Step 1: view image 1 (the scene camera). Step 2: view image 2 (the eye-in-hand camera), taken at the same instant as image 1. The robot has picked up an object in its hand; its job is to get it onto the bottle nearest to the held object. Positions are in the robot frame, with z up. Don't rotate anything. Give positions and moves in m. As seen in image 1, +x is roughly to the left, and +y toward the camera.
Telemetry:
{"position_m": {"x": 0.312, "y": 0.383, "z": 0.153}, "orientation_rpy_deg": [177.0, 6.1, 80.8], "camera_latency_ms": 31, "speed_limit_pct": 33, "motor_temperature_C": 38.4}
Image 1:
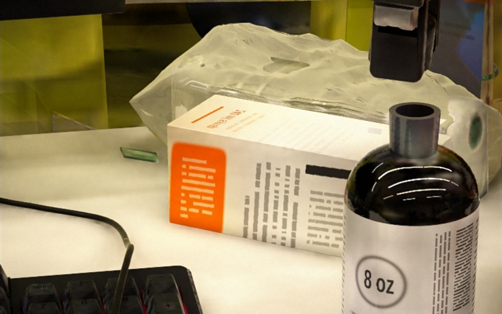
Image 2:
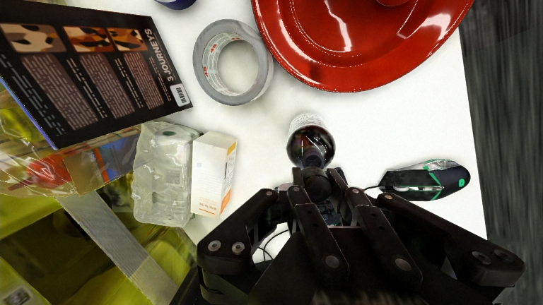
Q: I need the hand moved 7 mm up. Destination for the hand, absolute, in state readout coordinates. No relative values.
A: {"x": 0.312, "y": 0.383, "z": 0.160}

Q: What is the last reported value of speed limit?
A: 33%
